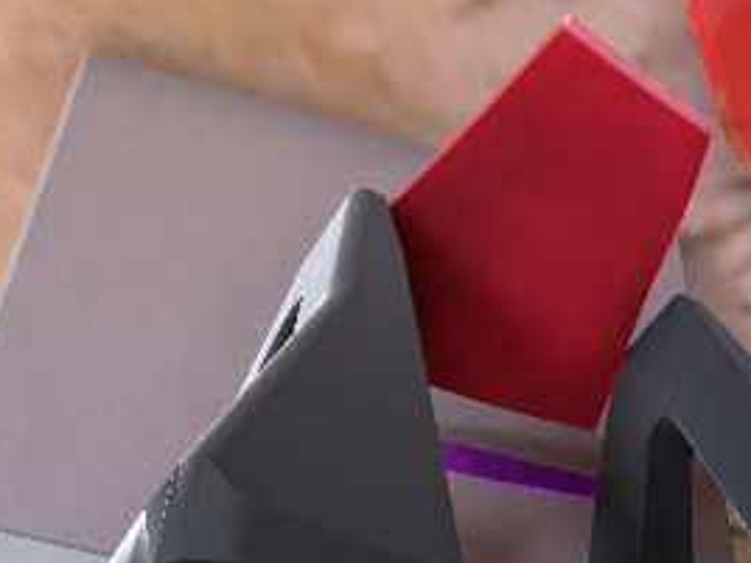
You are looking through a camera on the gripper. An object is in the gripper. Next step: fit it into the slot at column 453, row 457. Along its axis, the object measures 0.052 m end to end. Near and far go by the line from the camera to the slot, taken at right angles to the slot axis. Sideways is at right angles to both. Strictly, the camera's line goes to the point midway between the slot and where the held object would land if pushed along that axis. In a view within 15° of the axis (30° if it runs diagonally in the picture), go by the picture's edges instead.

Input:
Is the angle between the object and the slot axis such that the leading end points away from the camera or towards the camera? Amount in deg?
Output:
Towards, 3 degrees
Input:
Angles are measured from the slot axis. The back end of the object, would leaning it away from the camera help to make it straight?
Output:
No
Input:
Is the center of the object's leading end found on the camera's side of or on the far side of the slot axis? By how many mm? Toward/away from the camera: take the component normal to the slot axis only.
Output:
Camera's side, 5.3 mm
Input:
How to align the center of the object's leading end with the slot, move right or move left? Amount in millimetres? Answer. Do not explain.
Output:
Right, 6.0 mm
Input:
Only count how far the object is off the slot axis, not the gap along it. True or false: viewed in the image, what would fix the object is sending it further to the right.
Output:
True
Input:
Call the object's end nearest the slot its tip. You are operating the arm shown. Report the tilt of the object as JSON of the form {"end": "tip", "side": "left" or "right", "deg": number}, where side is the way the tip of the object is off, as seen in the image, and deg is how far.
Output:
{"end": "tip", "side": "left", "deg": 5}
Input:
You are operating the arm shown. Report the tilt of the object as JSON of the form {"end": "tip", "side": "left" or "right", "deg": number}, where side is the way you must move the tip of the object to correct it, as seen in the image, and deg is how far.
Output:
{"end": "tip", "side": "right", "deg": 5}
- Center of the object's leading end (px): x=435, y=385
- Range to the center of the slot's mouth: 20.2 cm
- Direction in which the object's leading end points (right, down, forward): [-0.39, 0.75, 0.53]
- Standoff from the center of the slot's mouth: 14.6 mm
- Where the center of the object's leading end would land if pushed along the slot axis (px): x=398, y=462
